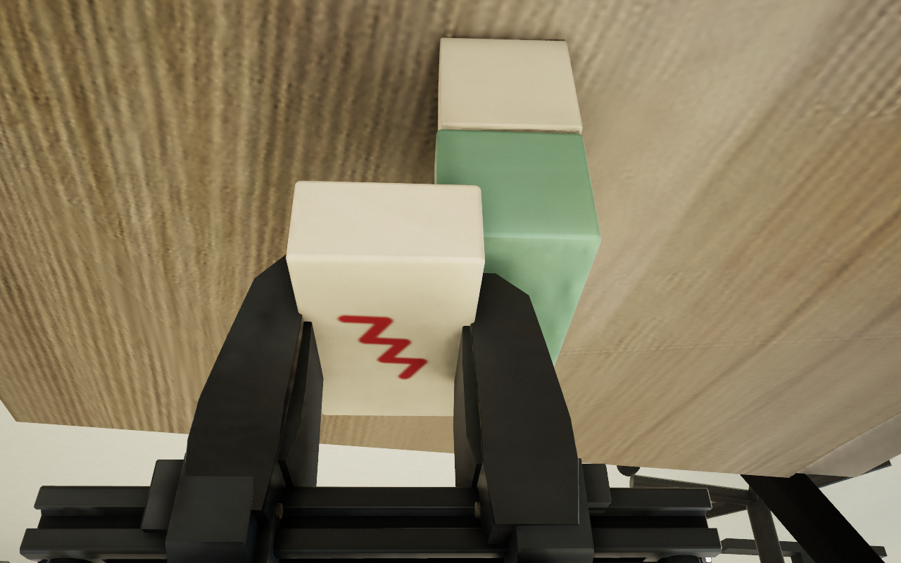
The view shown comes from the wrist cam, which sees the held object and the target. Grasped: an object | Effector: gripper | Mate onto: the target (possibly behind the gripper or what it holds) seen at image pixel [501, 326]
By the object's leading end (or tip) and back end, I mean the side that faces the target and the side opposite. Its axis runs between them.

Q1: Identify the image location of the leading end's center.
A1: (391, 284)
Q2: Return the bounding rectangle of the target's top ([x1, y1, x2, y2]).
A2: [425, 235, 604, 390]
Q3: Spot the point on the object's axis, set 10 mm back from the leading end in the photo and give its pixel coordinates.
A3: (390, 329)
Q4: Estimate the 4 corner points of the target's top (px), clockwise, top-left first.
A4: (435, 235), (604, 239), (547, 390), (425, 389)
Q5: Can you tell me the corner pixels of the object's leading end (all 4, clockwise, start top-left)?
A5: (294, 178), (483, 183), (456, 355), (326, 354)
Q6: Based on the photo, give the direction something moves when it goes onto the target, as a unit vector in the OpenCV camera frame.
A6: [-0.02, -0.82, 0.58]
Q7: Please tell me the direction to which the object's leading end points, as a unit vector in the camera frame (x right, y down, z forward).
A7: [-0.02, -0.84, 0.54]
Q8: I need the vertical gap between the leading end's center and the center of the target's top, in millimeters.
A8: 2.5
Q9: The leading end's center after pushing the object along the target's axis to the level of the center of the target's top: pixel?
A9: (391, 273)
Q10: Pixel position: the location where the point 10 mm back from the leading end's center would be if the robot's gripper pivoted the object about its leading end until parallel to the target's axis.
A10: (389, 328)
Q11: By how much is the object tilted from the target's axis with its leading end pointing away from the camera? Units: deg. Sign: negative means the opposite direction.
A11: -3
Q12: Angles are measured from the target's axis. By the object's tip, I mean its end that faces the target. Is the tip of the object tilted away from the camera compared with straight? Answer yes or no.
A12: no
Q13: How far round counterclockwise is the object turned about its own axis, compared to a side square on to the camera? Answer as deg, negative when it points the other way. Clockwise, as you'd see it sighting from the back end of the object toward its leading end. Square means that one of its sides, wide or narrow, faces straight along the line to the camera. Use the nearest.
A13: 1
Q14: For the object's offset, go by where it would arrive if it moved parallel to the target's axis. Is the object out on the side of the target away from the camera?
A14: No
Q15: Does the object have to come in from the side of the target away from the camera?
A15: No
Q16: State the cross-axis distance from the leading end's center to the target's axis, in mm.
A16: 30.0
